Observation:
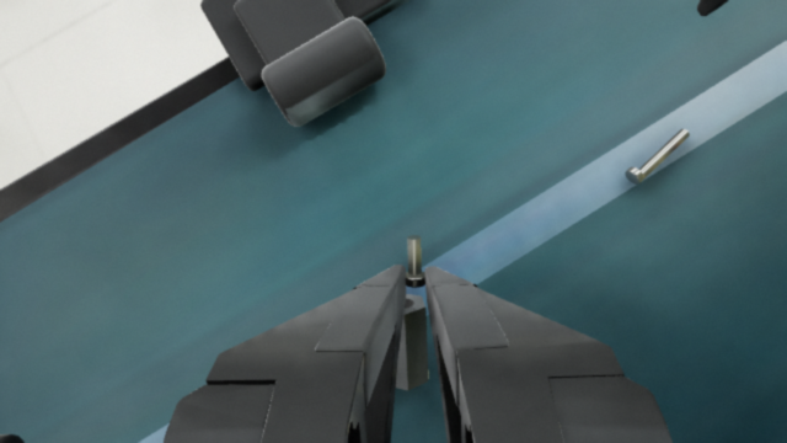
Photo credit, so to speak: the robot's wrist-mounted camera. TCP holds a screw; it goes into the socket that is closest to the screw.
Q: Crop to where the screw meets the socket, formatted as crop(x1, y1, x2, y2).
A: crop(330, 210, 470, 350)
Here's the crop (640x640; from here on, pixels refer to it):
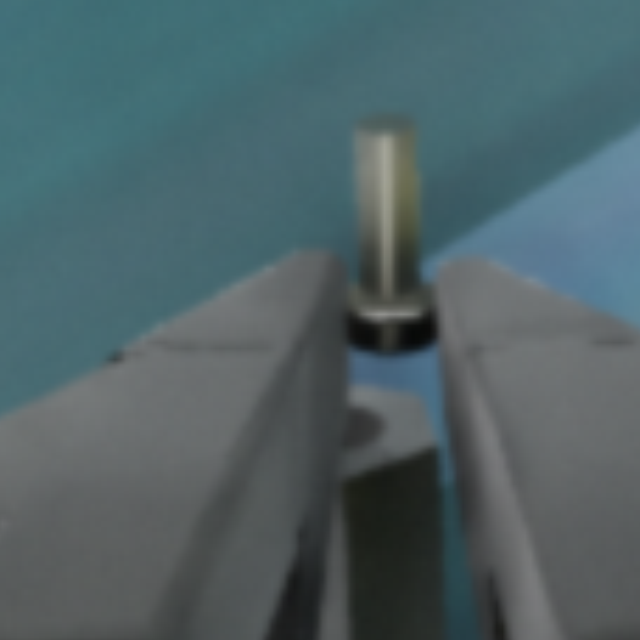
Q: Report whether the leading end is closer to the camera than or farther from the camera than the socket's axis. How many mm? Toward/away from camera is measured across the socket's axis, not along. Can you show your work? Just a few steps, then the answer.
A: Leading end at (393, 336), socket at (330, 427)
Gap along the axis ≈ 10.3 mm
Pushed straight in, it lands at (398, 479)
Its miss has a component of 54.9 px closer to the camera
Scale that way ≈ 6.63 px/mm
Offset = 54.9 / 6.63 = 8.3 mm
So: 8.3 mm closer
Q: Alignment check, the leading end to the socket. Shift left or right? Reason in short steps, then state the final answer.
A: Leading end at (393, 336), socket at (330, 427)
Gap along the axis ≈ 10.3 mm
Pushed straight in, it lands at (398, 479)
Its miss has a component of 65.7 px right
Scale that way ≈ 14.69 px/mm
Offset = 65.7 / 14.69 = 4.5 mm
So: left
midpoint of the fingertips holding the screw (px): (392, 300)
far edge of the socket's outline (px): (330, 403)
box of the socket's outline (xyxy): [276, 403, 385, 452]
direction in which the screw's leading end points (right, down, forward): [0.04, 0.95, 0.30]
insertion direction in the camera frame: [0.05, 0.95, 0.30]
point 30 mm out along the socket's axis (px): (310, 10)
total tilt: 1°
